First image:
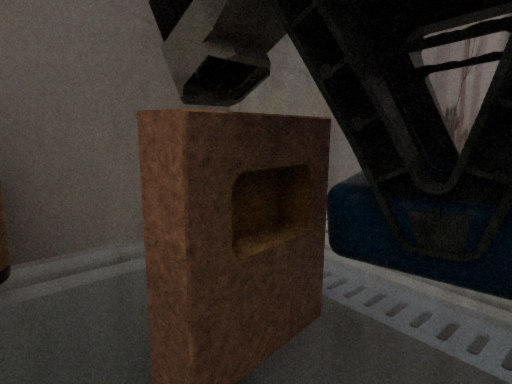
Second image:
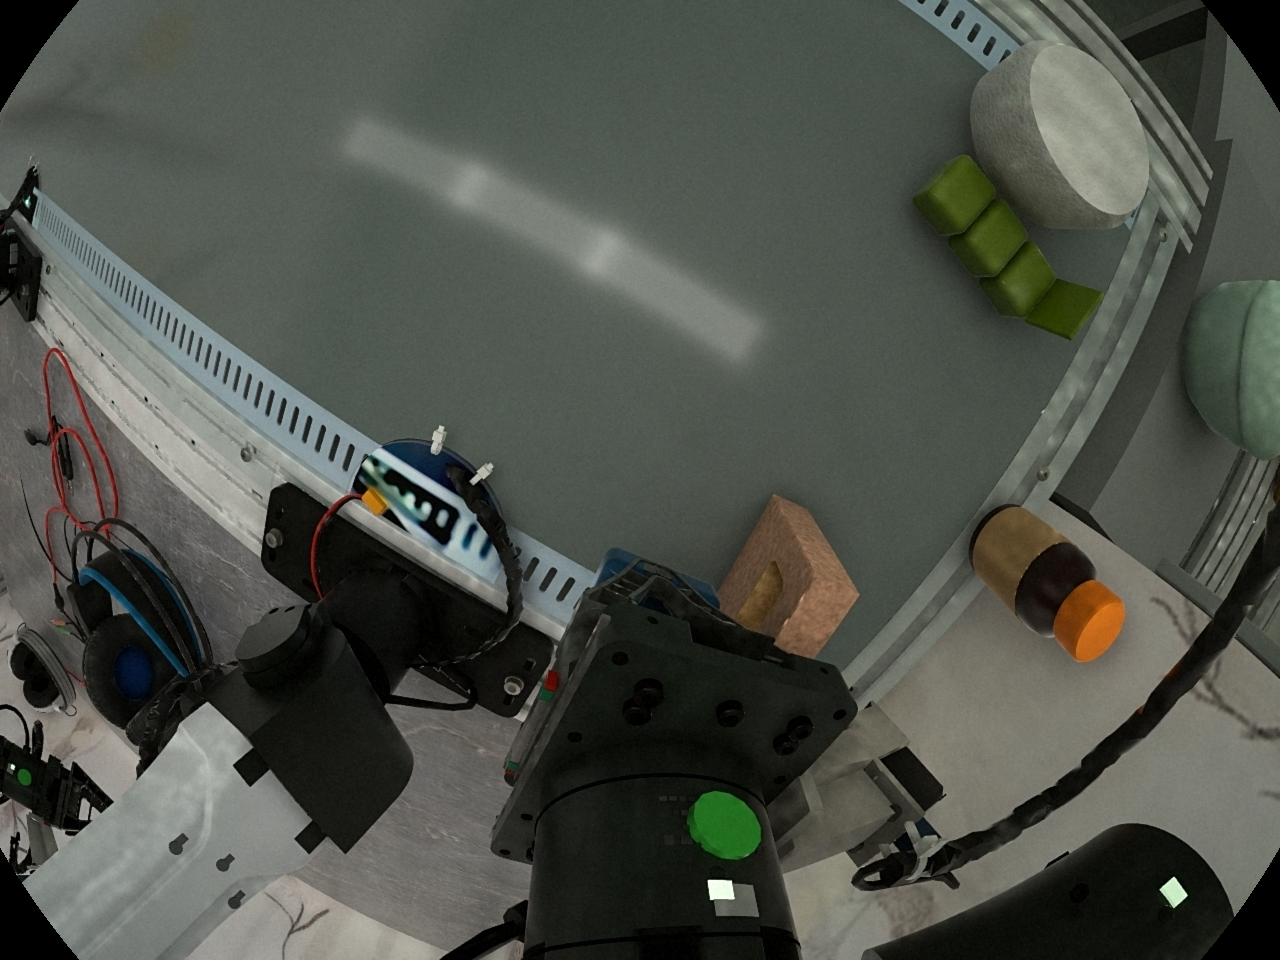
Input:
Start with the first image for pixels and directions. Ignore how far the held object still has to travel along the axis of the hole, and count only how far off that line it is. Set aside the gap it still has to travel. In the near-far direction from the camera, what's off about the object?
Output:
It's too far from the camera.
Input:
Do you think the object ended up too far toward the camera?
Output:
No
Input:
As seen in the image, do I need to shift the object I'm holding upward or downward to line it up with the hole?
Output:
downward
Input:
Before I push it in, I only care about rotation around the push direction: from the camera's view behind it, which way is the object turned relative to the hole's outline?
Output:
Counterclockwise
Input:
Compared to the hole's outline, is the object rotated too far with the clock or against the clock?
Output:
against
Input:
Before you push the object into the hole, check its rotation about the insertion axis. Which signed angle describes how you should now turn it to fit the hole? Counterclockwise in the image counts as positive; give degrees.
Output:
-9°
